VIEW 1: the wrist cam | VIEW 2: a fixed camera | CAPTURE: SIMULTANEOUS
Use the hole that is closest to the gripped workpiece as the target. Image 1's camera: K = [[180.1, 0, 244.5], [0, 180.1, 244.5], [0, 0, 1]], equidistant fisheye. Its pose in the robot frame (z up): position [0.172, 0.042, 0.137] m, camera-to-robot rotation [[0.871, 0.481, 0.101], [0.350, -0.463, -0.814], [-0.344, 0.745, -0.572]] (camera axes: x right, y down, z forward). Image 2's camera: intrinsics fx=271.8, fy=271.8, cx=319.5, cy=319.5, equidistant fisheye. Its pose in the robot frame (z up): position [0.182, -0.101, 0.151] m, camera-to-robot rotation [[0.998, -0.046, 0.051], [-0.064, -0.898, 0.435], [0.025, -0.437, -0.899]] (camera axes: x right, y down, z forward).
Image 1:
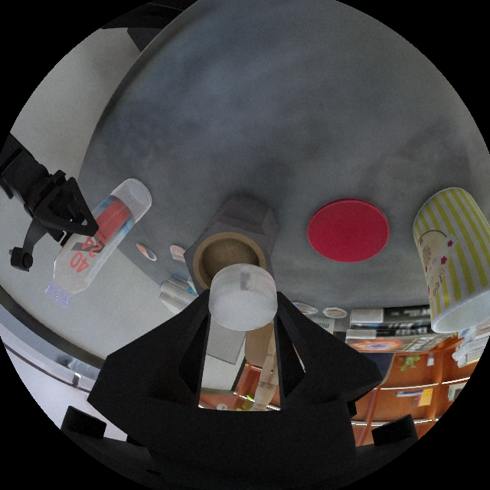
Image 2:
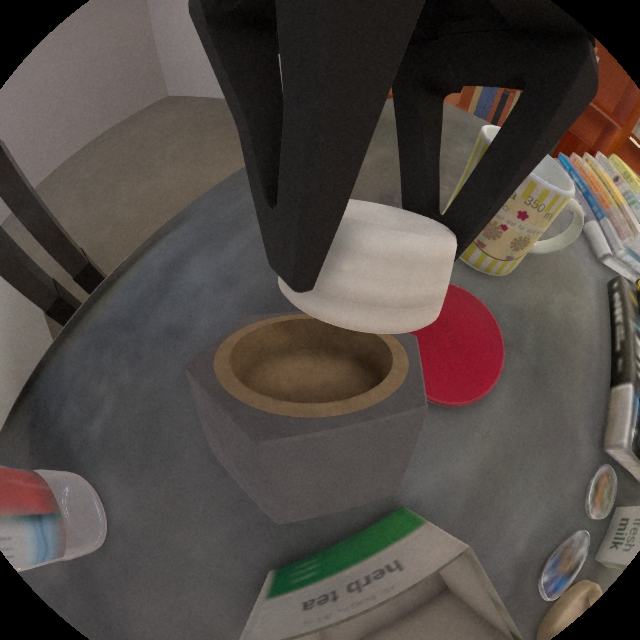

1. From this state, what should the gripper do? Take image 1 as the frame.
Tilt the gripped workpiece's back end 11° nearer to the camera, pivoting on its leading end. Move the gripped workpiece 0.0113 m to the left and 0.0057 m nearer to the camera. Then slide it straight in.
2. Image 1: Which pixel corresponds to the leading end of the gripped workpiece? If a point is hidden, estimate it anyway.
[243, 289]
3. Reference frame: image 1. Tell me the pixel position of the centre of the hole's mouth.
[229, 268]
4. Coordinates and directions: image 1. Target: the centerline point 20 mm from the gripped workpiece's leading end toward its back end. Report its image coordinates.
[242, 312]
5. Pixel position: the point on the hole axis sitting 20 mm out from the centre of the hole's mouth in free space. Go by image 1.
[226, 281]
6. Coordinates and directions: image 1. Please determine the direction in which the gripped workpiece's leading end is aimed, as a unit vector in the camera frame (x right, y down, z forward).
[0.00, -0.45, 0.89]
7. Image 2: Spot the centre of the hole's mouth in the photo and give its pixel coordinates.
[311, 350]
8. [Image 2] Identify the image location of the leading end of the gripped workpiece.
[360, 289]
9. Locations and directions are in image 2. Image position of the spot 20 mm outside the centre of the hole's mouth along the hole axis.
[311, 280]
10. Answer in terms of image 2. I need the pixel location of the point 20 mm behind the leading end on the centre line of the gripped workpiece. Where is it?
[375, 212]
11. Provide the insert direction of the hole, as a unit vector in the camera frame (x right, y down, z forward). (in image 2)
[-0.01, 0.92, 0.39]
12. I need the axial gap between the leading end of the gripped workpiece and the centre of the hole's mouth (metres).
0.0180 m
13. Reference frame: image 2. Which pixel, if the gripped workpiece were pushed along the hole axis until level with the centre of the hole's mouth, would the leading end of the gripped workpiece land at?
[355, 350]
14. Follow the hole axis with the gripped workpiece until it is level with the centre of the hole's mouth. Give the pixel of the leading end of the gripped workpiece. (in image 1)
[243, 277]
